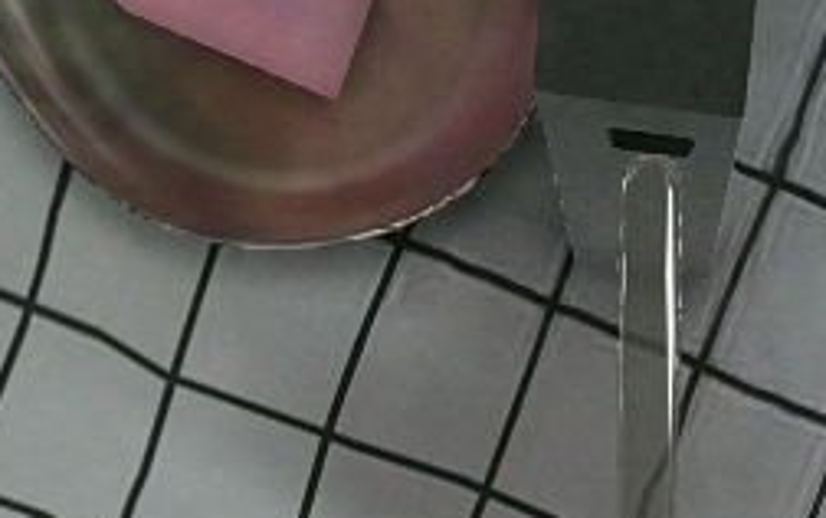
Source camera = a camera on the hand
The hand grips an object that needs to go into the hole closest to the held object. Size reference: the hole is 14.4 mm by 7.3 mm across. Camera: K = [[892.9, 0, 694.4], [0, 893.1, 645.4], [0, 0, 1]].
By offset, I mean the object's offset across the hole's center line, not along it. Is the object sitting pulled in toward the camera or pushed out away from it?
Pulled in toward the camera, 3.1 mm.

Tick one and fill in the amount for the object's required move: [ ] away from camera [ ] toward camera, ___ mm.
Away from camera, 3.1 mm

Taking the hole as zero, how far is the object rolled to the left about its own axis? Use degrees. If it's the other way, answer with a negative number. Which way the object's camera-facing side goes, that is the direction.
-1

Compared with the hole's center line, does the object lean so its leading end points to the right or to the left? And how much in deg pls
Left, 5°

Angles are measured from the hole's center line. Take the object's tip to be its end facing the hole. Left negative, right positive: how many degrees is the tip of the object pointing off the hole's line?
-5°
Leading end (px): [652, 156]
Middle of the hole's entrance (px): [650, 143]
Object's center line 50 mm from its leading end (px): [647, 468]
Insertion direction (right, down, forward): [0.10, -0.99, -0.09]
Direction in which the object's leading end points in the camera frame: [0.02, -0.99, -0.11]
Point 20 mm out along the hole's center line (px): [638, 267]
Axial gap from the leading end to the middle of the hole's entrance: 3.4 mm
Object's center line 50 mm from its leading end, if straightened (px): [622, 466]
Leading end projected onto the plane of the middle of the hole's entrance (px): [654, 135]
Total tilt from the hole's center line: 5°
